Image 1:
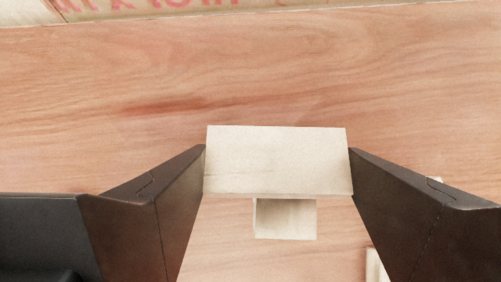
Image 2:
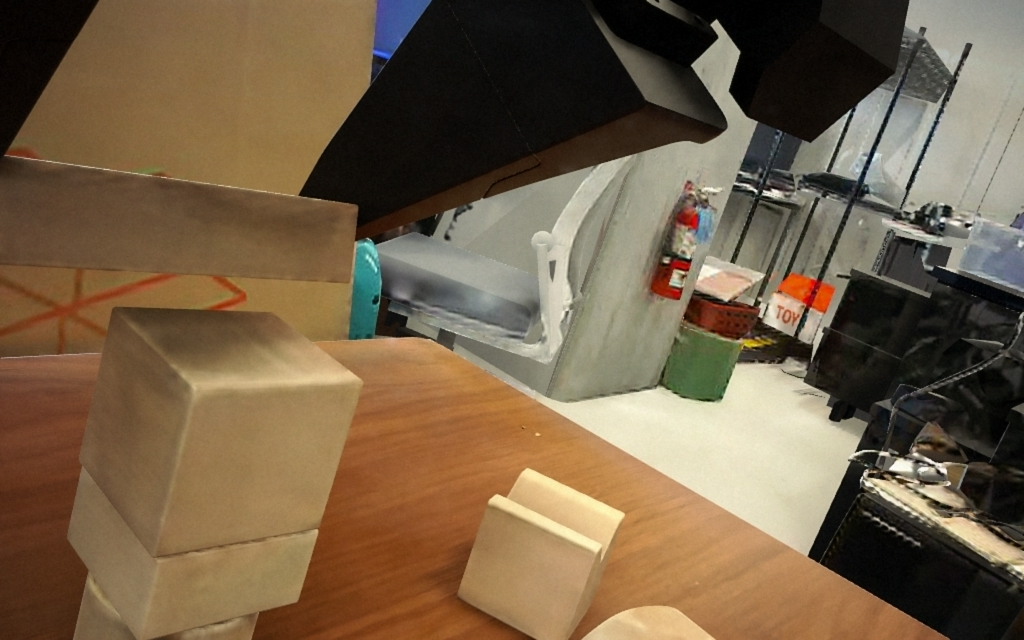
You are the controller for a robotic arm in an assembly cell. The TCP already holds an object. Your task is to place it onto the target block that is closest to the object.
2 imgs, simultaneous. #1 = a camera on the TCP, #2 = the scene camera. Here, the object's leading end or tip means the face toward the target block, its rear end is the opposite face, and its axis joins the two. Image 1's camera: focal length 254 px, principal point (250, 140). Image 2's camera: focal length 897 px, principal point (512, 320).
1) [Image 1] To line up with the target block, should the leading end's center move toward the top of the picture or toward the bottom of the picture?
Down
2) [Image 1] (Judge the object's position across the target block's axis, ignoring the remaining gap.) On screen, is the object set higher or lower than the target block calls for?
higher
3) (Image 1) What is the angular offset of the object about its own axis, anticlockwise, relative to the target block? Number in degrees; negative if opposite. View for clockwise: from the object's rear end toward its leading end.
0
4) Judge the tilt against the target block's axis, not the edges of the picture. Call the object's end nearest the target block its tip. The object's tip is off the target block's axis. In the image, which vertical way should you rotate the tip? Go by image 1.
Up
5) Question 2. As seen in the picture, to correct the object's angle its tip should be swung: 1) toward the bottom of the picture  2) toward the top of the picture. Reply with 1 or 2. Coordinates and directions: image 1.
2
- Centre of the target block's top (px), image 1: (286, 208)
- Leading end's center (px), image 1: (274, 167)
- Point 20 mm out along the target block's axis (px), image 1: (294, 215)
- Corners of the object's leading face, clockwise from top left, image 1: (211, 136), (335, 139), (341, 199), (207, 197)
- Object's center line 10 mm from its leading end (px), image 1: (276, 161)
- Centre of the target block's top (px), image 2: (239, 343)
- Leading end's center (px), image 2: (152, 263)
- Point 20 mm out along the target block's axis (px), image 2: (270, 225)
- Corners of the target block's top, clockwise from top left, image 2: (106, 304), (271, 310), (368, 381), (197, 388)
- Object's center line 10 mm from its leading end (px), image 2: (158, 203)
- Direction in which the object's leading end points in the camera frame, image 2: [-0.14, 0.98, 0.11]
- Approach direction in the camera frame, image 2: [-0.31, 0.92, 0.24]
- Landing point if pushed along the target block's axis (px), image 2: (145, 295)
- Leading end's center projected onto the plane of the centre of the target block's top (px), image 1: (272, 167)
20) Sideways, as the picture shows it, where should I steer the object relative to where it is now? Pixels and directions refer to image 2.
Further right
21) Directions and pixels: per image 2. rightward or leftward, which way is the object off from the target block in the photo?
leftward
